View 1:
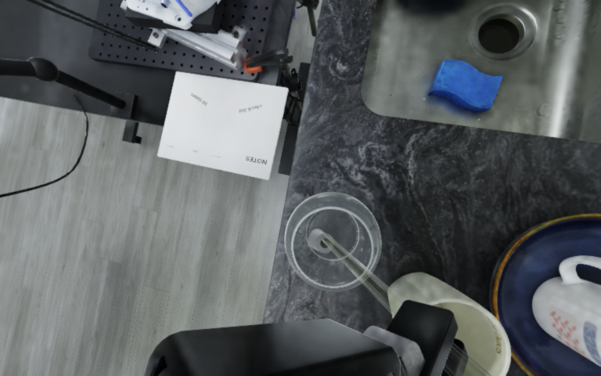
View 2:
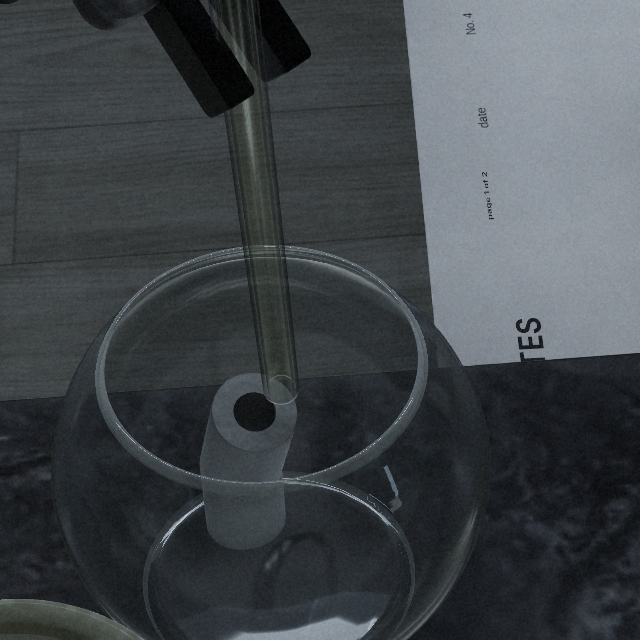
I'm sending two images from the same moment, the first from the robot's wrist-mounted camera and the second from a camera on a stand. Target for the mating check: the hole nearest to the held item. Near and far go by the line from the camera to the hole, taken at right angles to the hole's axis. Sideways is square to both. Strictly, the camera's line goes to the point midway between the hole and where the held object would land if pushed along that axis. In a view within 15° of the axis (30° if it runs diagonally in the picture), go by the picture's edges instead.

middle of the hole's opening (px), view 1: (325, 243)
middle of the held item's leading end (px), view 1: (325, 238)
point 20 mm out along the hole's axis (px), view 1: (330, 245)
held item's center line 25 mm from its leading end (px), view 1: (331, 243)
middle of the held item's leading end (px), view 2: (281, 388)
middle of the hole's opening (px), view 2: (254, 411)
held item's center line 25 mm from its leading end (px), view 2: (276, 350)
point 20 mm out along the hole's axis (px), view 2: (262, 383)
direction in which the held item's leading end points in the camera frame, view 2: [0.04, 0.44, 0.90]
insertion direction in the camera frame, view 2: [-0.13, 0.43, 0.89]
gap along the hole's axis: 9 mm
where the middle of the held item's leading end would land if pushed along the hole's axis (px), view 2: (277, 401)
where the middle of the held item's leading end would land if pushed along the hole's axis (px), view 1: (323, 237)

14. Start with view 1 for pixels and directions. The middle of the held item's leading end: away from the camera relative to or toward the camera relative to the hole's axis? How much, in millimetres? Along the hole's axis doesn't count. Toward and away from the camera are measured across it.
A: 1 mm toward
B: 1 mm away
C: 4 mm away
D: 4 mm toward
D

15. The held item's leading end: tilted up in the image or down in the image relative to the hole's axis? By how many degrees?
up, 10°

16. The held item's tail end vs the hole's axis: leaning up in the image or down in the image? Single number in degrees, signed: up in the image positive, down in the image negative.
-10

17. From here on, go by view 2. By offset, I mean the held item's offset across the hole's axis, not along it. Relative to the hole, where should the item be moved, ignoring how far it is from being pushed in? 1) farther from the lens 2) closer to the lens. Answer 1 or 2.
2

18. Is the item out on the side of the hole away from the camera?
Yes
